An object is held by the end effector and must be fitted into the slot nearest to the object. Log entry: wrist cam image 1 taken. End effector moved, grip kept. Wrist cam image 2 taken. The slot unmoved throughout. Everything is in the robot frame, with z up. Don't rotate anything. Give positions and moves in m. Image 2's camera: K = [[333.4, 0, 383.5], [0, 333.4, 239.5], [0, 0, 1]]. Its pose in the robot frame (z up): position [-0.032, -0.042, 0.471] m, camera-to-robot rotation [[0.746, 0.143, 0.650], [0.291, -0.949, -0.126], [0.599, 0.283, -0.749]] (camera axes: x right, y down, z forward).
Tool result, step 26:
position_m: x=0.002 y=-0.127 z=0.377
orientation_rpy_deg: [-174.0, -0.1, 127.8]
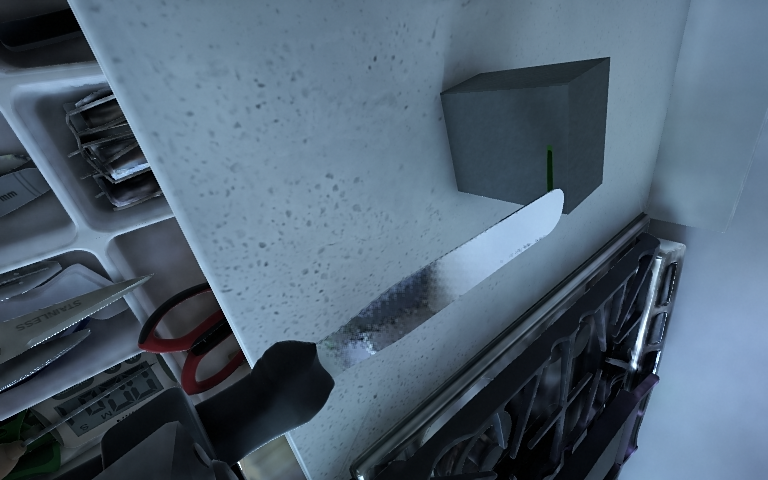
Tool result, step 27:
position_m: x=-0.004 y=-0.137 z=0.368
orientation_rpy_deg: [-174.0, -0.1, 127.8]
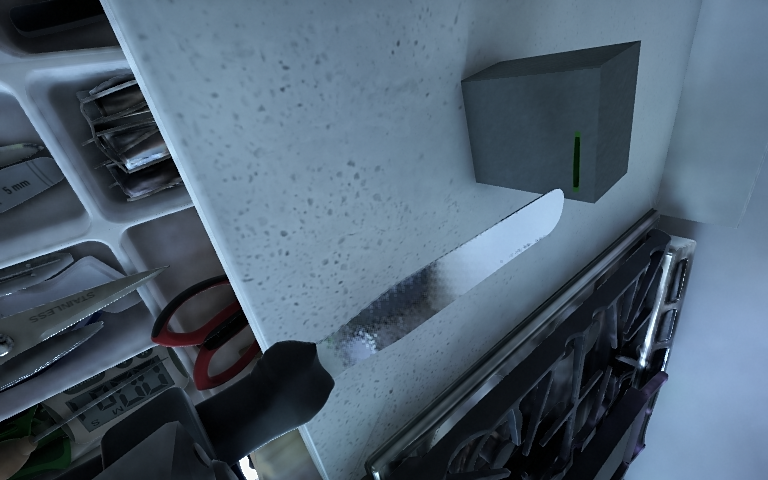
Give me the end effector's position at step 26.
x=0.002 y=-0.127 z=0.377

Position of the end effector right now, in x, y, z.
x=-0.004 y=-0.137 z=0.368
